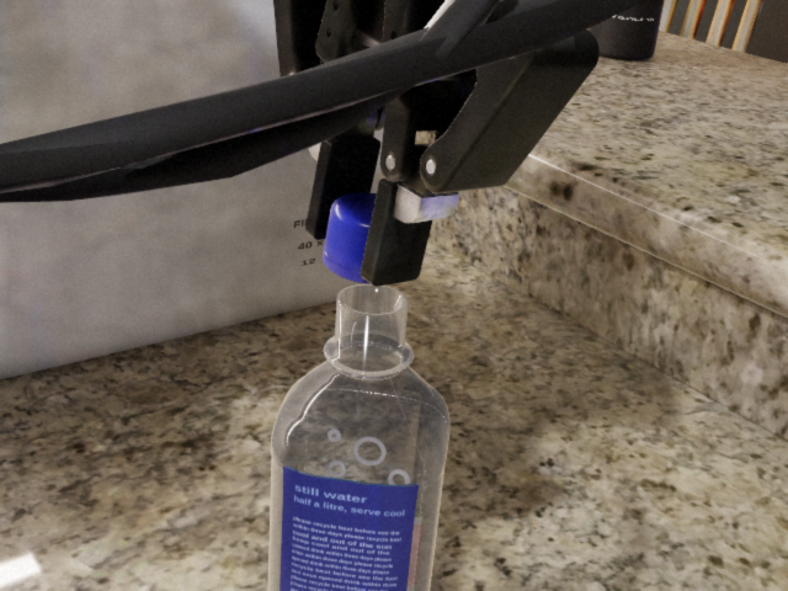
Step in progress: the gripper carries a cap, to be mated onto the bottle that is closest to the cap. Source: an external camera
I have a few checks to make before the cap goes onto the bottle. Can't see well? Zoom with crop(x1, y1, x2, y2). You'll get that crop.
crop(300, 200, 470, 370)
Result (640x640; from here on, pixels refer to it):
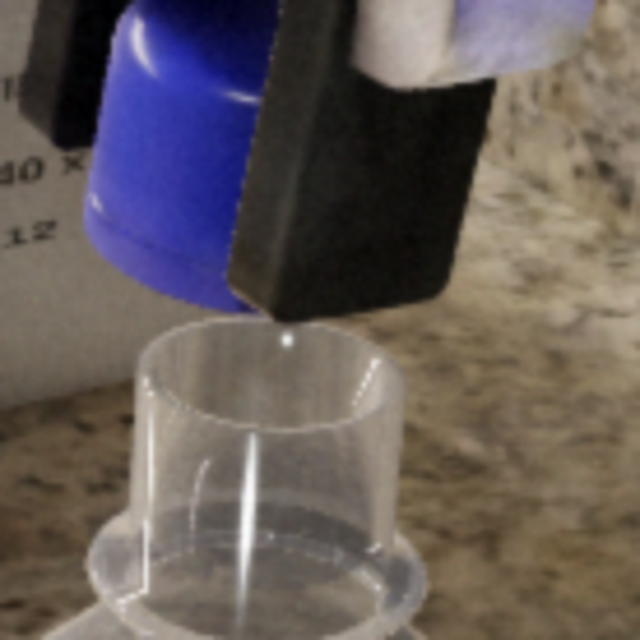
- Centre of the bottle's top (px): [272, 374]
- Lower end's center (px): [242, 240]
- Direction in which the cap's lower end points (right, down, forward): [-0.17, 0.86, 0.47]
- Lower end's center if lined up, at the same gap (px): [279, 286]
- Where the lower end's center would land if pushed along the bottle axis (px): [236, 327]
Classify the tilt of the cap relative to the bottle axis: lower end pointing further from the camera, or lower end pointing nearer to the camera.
Further
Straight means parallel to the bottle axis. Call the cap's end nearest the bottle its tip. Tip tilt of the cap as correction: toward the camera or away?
As correction, the tip should be tilted 3° toward the camera.
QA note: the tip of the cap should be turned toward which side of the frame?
Right
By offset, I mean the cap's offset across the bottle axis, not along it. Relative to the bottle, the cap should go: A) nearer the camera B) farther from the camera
A
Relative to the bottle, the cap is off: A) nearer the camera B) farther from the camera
B
